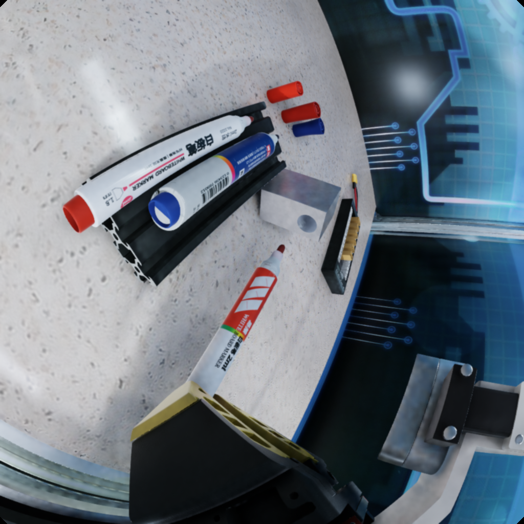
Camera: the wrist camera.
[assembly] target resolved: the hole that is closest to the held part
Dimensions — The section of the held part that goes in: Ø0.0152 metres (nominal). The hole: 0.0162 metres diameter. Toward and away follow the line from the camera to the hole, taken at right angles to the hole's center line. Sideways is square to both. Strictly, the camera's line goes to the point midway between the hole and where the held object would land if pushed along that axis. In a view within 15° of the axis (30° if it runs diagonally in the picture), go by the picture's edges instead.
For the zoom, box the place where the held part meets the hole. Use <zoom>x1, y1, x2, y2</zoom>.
<zoom>200, 170, 360, 330</zoom>
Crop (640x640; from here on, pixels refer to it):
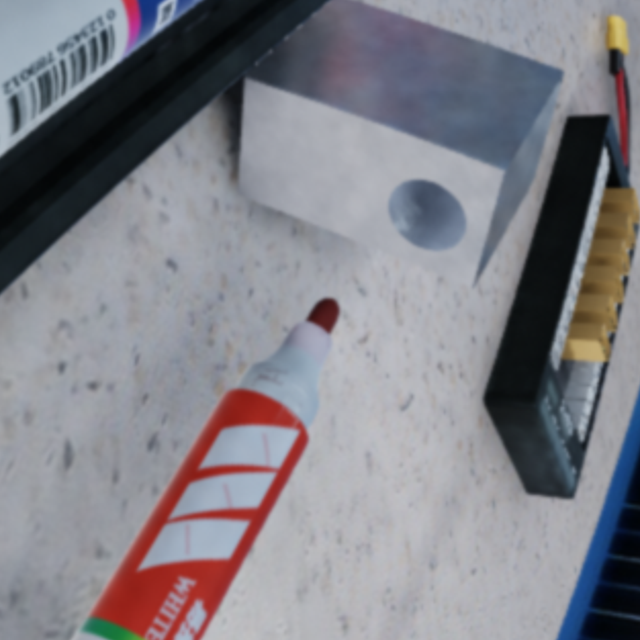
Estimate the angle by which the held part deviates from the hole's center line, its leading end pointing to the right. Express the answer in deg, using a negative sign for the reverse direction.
-5
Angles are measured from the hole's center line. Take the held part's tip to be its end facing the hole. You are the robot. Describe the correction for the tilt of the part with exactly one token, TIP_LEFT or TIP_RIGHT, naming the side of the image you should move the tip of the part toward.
TIP_RIGHT
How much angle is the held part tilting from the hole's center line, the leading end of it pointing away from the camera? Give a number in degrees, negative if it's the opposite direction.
-7
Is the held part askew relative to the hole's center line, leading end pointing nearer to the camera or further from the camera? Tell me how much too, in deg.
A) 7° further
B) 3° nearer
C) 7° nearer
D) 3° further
C
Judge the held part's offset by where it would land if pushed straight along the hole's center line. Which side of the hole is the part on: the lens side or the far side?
the lens side
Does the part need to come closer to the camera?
No.
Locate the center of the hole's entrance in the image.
(426, 215)
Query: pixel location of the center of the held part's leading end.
(333, 300)
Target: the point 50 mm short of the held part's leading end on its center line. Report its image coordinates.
(191, 546)
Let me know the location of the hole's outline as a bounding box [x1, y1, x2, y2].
[388, 179, 466, 250]
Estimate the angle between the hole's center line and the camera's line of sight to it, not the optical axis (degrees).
40°
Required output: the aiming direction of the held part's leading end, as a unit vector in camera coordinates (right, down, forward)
[0.45, -0.74, 0.50]
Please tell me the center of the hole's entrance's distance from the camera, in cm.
19.5 cm
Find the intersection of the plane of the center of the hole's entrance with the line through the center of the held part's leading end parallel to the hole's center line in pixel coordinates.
(408, 196)
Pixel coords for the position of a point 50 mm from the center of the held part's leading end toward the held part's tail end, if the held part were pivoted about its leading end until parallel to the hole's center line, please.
(176, 514)
